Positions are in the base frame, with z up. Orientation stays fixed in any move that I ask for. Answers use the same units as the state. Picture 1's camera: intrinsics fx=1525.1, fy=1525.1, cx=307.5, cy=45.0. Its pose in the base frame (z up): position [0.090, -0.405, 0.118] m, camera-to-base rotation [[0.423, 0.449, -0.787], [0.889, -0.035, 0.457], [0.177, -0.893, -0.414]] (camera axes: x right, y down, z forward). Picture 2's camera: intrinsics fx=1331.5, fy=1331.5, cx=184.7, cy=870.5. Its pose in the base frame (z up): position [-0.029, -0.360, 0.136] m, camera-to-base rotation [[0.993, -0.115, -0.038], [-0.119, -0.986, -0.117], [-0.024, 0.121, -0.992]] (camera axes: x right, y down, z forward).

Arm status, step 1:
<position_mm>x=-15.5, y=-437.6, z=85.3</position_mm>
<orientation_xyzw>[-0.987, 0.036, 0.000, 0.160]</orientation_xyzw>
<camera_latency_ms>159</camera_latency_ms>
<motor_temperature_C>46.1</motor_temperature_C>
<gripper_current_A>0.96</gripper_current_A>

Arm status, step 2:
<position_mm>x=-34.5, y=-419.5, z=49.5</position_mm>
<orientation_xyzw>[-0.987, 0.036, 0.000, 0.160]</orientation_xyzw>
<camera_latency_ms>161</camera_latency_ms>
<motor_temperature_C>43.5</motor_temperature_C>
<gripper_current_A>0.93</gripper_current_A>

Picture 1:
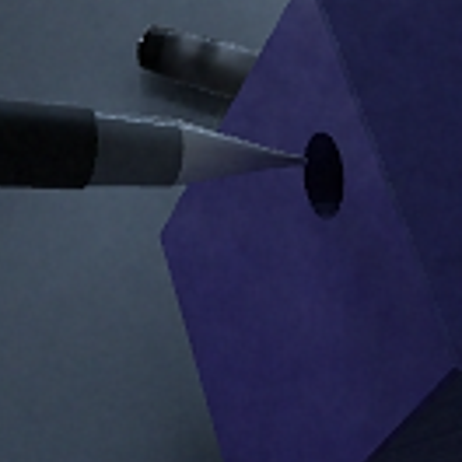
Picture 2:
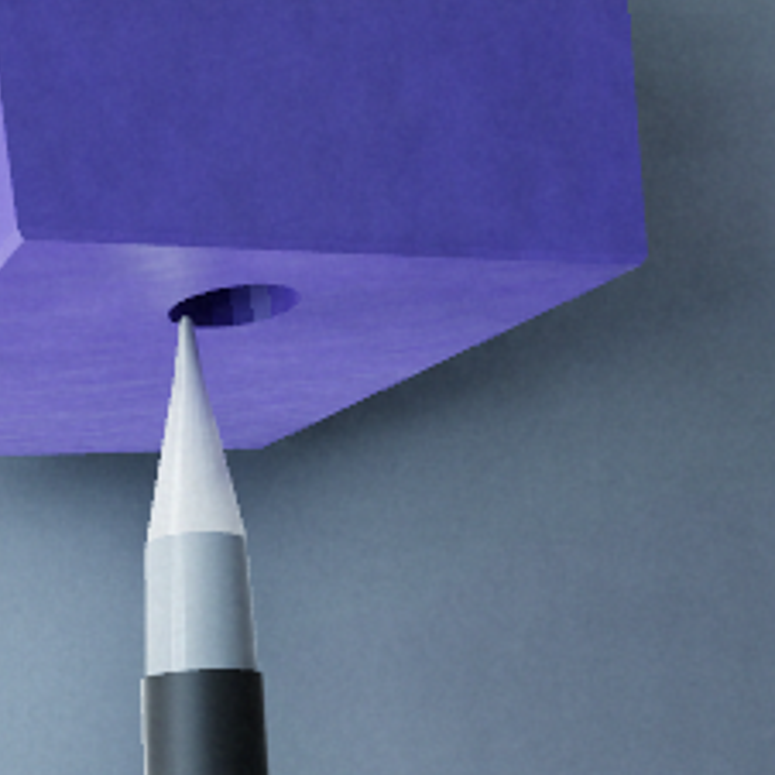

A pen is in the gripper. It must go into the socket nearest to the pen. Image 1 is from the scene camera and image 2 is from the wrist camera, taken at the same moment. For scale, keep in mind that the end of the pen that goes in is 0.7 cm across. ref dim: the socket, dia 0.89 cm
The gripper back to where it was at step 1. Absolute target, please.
x=-15.5, y=-437.6, z=85.3
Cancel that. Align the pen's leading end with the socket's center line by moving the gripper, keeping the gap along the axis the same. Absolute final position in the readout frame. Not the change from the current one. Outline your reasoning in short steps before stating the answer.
Now at x=-34.5, y=-419.5, z=49.5
Move by x=3.3, y=0.0, z=0.2
x: -34.5 + 3.3 = -31.2
y: -419.5 + 0.0 = -419.5
z: 49.5 + 0.2 = 49.7
Answer: x=-31.2, y=-419.5, z=49.7
